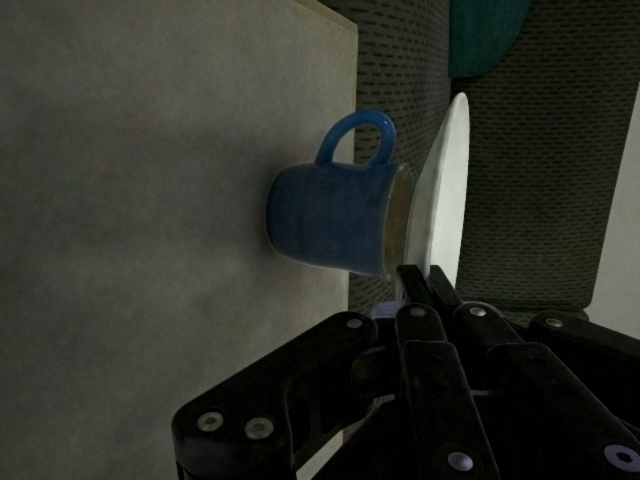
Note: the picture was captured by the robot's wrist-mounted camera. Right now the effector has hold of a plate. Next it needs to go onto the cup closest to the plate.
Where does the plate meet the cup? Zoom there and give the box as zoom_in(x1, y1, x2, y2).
zoom_in(260, 160, 490, 390)
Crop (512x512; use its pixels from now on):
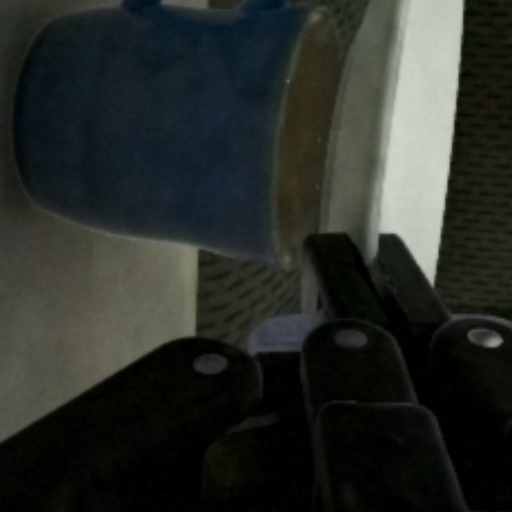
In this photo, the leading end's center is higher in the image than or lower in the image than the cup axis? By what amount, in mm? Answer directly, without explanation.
7.1 mm lower
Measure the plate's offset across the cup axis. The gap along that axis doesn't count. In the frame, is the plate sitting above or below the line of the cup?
Below
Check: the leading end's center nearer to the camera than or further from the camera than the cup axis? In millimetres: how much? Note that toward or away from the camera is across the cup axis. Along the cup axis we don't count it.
Hard to tell from this view: probably between 12.0 mm nearer and 0.0 mm. I'd look again from closer, or from another side.
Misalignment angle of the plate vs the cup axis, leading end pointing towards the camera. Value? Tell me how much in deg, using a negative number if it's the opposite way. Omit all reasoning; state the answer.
0
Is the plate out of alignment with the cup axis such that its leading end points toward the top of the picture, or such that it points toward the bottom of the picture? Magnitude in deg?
0°
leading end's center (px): x=352, y=175
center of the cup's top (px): x=311, y=139
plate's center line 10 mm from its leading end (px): x=397, y=180
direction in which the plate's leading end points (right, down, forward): [-0.92, -0.11, 0.37]
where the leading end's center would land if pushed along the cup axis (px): x=303, y=169
